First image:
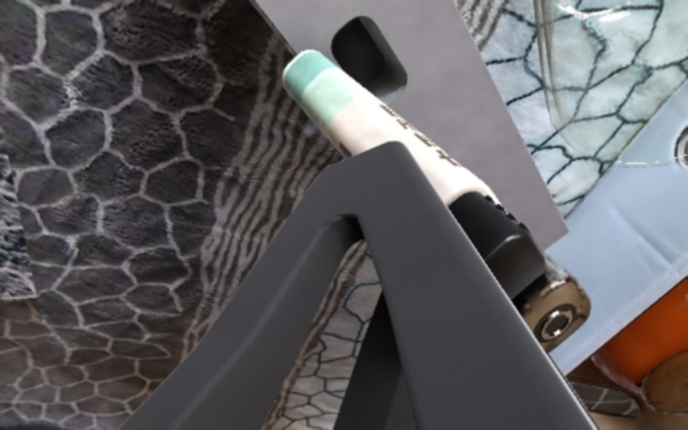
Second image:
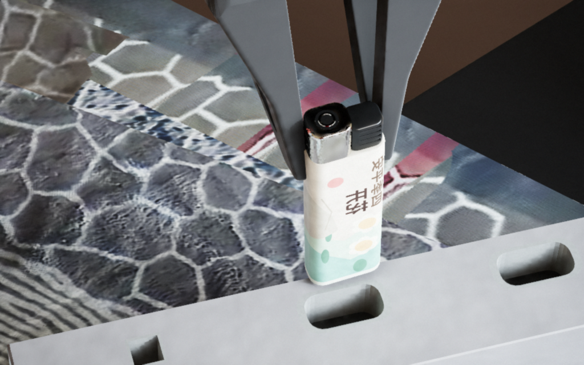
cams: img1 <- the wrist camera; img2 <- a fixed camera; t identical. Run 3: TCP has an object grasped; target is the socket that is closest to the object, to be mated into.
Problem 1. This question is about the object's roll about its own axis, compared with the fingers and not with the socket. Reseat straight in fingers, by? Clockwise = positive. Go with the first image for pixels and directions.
+3°
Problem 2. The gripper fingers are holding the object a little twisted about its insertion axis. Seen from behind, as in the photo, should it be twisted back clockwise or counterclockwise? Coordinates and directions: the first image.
Clockwise
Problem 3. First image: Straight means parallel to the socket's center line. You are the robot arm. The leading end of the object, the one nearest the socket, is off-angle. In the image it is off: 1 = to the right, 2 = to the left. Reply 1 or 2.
2
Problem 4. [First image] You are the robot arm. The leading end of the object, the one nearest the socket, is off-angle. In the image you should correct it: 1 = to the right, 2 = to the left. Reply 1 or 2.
1
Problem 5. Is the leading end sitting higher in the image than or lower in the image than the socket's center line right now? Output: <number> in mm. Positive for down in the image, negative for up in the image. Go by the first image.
5.4
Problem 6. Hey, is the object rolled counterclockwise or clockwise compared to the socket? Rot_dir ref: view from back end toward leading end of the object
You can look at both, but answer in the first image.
counterclockwise
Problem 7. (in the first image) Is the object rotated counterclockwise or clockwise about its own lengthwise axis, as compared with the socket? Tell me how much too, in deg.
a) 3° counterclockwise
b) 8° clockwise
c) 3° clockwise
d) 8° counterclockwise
a
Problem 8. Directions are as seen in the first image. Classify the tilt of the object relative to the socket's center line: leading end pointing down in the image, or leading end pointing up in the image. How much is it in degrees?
up, 1°
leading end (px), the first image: (321, 93)
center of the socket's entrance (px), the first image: (370, 64)
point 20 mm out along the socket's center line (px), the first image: (402, 89)
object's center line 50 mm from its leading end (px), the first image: (420, 188)
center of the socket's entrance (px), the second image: (344, 306)
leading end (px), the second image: (342, 264)
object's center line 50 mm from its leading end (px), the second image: (343, 175)
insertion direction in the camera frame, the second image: [-0.02, 0.60, 0.80]
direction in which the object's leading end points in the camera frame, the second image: [0.01, 0.55, 0.83]
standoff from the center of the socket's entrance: 1.9 mm
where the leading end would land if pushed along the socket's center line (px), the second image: (342, 267)
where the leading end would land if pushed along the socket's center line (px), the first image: (319, 90)
